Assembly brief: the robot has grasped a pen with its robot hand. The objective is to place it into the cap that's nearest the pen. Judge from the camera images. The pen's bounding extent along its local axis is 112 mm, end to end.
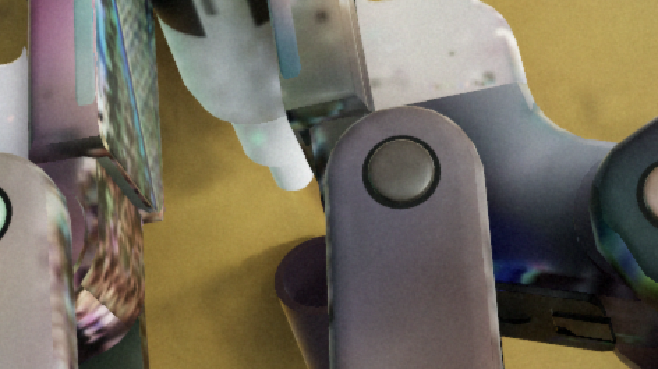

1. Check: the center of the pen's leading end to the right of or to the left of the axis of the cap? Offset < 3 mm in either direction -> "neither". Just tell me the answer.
neither
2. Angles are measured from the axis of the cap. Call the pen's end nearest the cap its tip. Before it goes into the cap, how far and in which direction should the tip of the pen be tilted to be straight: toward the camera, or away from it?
9° toward the camera
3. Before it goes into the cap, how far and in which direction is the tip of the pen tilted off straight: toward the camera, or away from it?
9° away from the camera
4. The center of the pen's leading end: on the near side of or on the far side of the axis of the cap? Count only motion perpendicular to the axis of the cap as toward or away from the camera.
Near side
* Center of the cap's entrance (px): (323, 273)
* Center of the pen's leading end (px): (294, 174)
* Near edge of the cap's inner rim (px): (333, 304)
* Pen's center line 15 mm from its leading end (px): (269, 100)
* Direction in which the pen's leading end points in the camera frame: [0.20, 0.67, 0.72]
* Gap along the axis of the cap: 23.1 mm
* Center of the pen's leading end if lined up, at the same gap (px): (285, 157)
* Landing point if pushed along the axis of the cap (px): (332, 291)
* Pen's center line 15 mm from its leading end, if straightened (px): (265, 87)
